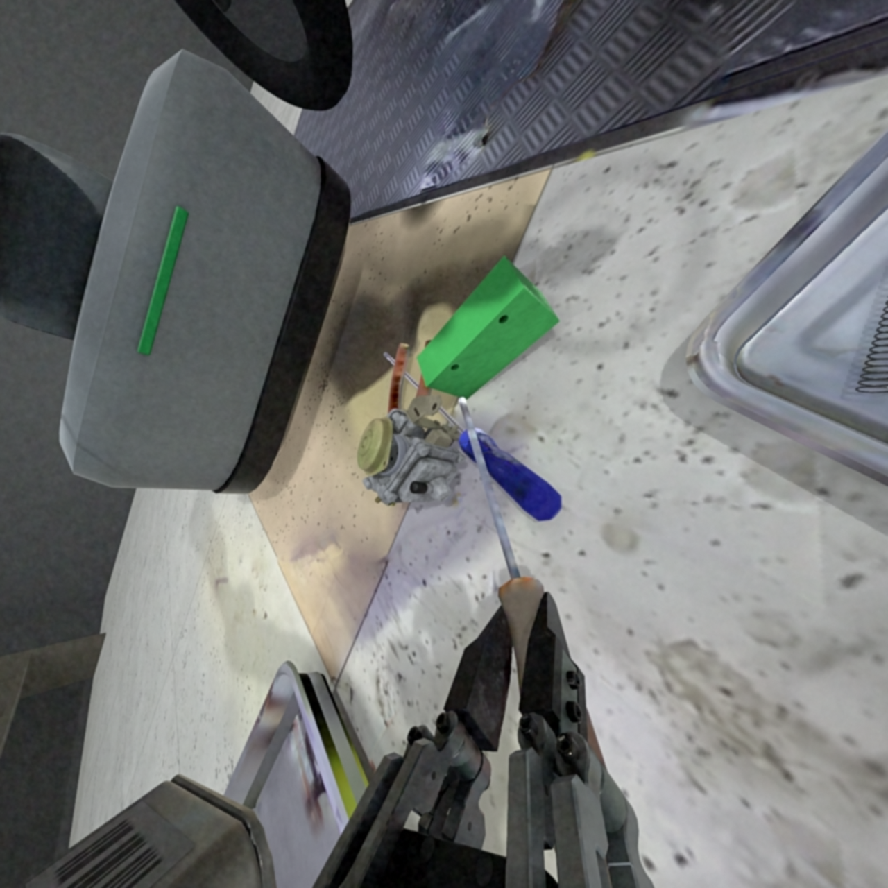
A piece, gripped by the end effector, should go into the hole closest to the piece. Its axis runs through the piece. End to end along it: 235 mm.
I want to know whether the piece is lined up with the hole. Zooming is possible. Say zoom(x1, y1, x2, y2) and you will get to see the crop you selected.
zoom(390, 350, 490, 450)
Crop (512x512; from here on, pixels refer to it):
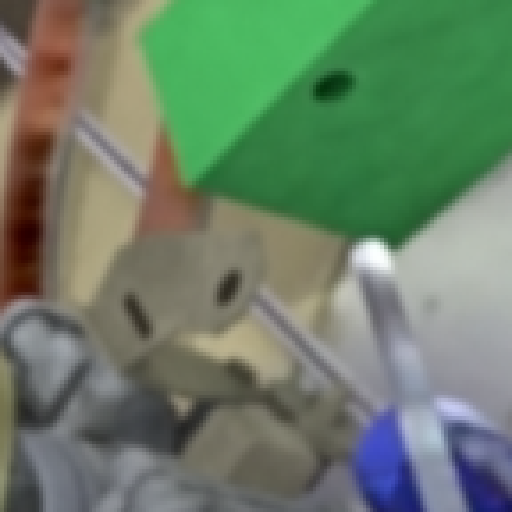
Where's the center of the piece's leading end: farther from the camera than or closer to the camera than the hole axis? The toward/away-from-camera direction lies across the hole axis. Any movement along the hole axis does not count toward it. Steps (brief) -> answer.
Leading end at (367, 249), hole at (333, 86)
Gap along the axis ≈ 25.9 mm
Pushed straight in, it lands at (321, 125)
Its miss has a component of 30.7 px farther from the camera
Scale that way ≈ 3.84 px/mm
Offset = 30.7 / 3.84 = 8.0 mm
Answer: farther
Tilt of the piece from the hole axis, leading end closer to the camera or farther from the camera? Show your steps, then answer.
Leading end at (367, 249)
30 mm back along its center line: (409, 400)
If it were straight, that would be at (427, 410)
The difference has a component of 12.8 px closer to the camera
At about 2.88 px/mm, that's 12.8 / 2.88 = 4.4 mm
Its rear end leans asin(4.4 / 30) = 8° that way, so its leading end points farther from the camera
Answer: farther
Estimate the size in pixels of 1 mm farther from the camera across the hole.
4.0
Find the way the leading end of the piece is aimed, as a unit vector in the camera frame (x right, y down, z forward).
[-0.17, -0.83, 0.53]
